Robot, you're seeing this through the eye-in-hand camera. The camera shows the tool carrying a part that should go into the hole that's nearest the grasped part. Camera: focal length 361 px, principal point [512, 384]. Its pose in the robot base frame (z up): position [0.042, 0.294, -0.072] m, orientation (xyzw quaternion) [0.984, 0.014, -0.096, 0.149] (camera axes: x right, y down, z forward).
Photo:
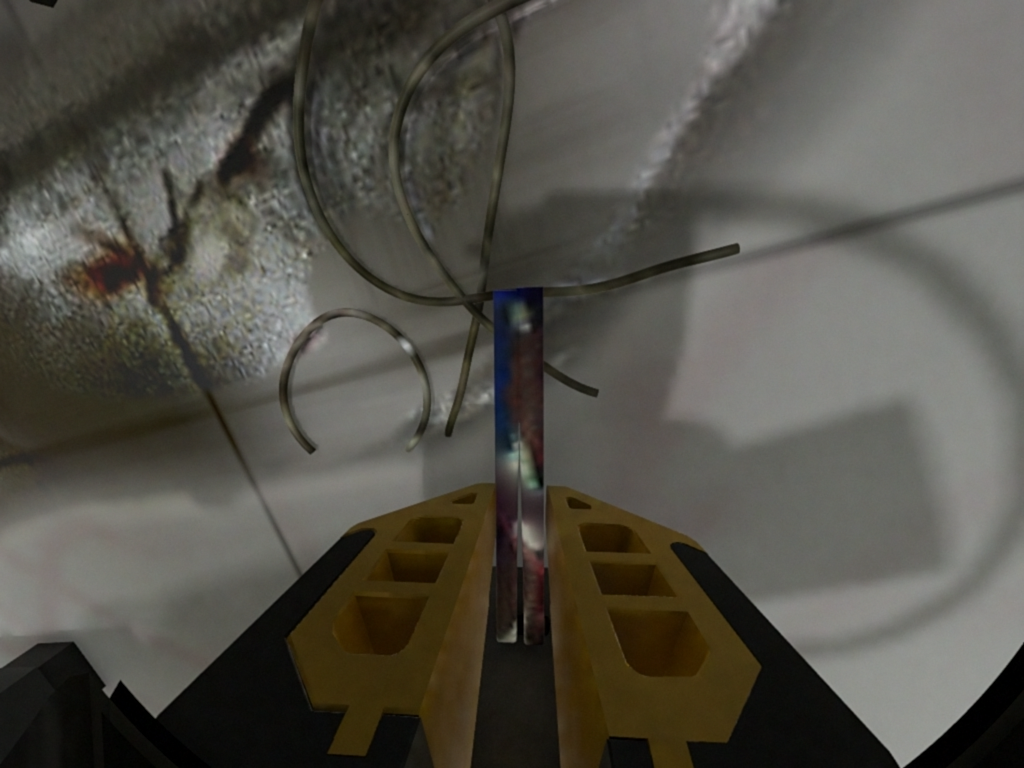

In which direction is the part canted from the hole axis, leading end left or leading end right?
Left
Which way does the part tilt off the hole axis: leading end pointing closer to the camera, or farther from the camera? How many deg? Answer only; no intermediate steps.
Farther, 3.2 degrees
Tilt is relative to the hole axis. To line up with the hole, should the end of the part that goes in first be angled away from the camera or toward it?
toward
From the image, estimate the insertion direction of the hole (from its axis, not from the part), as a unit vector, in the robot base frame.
[0.16, -0.99, 0.00]
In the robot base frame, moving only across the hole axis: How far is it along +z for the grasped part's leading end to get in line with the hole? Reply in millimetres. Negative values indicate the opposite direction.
-8.0
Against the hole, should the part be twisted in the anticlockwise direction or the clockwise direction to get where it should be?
clockwise
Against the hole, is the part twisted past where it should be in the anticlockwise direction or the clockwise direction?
anticlockwise
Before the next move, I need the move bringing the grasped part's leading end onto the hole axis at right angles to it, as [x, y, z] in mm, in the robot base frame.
[-1.4, -0.2, -8.0]
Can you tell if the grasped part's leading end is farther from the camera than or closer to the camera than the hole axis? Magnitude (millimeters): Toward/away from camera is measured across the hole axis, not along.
Closer, 8.0 mm
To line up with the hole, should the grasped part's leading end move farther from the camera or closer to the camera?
Farther
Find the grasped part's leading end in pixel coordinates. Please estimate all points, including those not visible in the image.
[520, 639]
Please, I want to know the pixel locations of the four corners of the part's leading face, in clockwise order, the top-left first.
[497, 634], [543, 636], [544, 645], [496, 643]
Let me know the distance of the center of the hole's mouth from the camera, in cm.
14.4 cm
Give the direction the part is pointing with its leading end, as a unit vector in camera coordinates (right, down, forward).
[0.01, 0.95, 0.30]
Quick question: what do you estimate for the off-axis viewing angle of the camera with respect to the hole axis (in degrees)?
41.4 degrees
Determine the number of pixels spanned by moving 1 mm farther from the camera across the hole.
2.7
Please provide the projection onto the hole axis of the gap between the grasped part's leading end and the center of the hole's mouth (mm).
3.4 mm
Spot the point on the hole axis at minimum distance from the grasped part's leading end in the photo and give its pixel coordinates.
[520, 616]
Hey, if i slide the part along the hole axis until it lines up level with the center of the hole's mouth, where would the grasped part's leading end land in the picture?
[522, 648]
